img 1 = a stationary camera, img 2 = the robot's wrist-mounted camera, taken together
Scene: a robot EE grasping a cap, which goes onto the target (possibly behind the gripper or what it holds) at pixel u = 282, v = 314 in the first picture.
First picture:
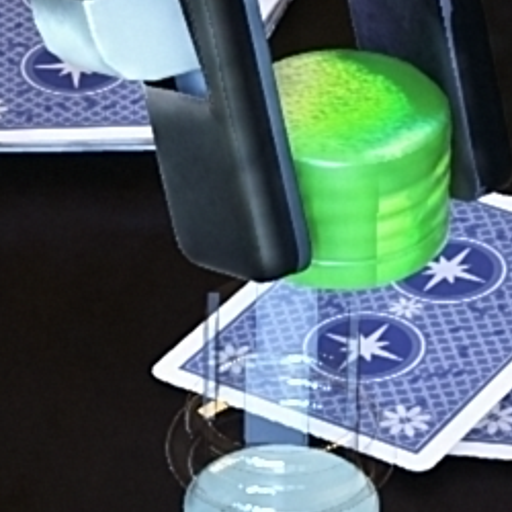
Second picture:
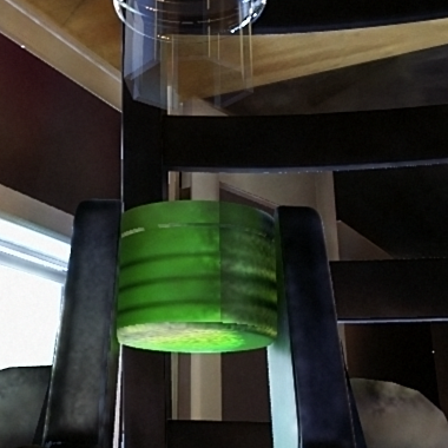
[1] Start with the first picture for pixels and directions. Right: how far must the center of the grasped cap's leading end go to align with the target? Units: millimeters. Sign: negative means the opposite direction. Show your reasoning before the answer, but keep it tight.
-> Leading end at (340, 229), target at (282, 314)
Gap along the axis ≈ 19.0 mm
Pushed straight on, it lands at (338, 357)
Its miss has a component of 56.0 px right
Scale that way ≈ 8.11 px/mm
Offset = 56.0 / 8.11 = 6.9 mm
Answer: -6.9
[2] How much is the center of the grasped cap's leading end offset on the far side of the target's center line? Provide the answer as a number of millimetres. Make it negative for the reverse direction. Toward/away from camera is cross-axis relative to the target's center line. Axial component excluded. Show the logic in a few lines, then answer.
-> The first picture: leading end at (340, 229), target at (282, 314)
The second picture: leading end at (194, 225), target at (189, 85)
Let g be the gap along the axis, d the offset away from the first picture's camera, and s the offset to the right in the first picture
s ≈ 6.9 mm
In the first picture it looks 10.2 mm out along the axis: 0.81 g + 0.59 d - 0.01 s = 10.2
In the second picture it looks 21.9 mm out along the axis: 0.9 g - 0.36 d + 0.25 s = 21.9
Solving: g = 19.0 mm, d = -8.6 mm
Answer: -8.6
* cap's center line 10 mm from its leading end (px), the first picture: (341, 157)
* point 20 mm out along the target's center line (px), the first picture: (283, 179)
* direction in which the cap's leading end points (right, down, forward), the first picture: [0.02, 0.76, 0.65]
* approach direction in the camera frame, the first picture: [0.01, 0.75, 0.66]
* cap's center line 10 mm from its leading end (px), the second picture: (194, 289)
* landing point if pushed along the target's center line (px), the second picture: (193, 114)
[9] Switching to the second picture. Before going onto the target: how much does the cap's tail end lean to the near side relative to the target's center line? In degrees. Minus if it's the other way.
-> 1
